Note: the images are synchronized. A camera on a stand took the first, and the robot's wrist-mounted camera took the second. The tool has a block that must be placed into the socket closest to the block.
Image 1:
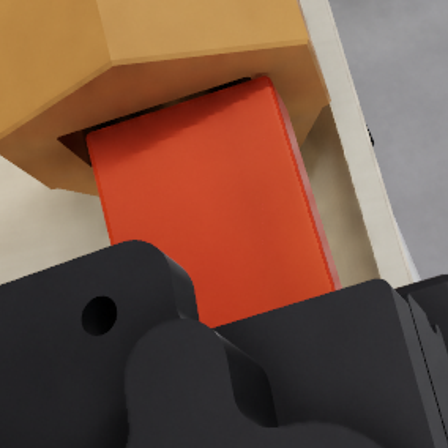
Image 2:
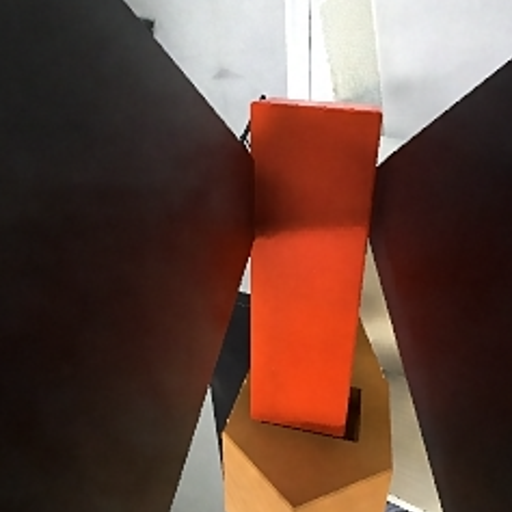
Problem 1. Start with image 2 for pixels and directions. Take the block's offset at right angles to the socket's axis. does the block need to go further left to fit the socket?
no

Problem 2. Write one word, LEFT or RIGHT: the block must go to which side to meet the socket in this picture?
RIGHT

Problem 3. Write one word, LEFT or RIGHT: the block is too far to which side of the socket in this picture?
LEFT

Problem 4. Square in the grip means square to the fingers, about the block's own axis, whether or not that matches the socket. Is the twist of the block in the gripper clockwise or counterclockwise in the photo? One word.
clockwise

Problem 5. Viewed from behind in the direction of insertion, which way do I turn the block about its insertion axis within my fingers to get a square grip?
Anticlockwise

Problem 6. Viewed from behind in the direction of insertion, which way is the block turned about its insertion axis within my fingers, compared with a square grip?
Clockwise
